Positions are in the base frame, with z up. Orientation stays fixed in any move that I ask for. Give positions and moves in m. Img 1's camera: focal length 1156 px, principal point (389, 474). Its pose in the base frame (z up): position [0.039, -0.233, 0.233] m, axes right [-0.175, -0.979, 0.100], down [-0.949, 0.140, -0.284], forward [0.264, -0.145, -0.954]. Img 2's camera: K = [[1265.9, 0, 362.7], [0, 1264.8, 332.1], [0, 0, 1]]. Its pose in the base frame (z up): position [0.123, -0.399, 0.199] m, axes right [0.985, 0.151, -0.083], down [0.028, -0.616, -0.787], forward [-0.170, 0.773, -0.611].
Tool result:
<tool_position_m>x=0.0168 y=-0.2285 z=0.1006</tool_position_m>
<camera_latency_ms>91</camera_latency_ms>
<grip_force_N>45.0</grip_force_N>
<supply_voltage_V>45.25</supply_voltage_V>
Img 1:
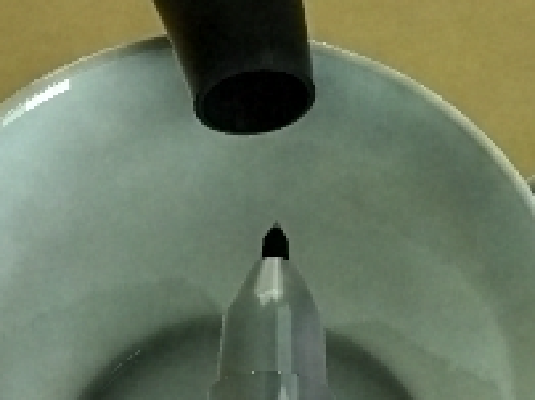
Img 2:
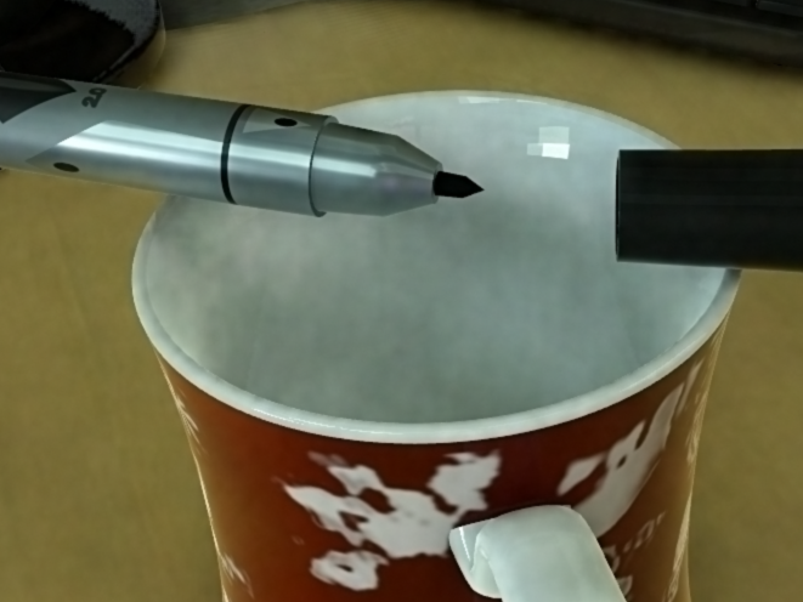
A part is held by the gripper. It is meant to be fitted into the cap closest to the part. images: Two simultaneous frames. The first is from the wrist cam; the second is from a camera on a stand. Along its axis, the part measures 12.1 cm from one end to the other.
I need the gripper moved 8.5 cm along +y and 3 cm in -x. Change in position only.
x=-0.0300 y=0.0850 z=0.0000
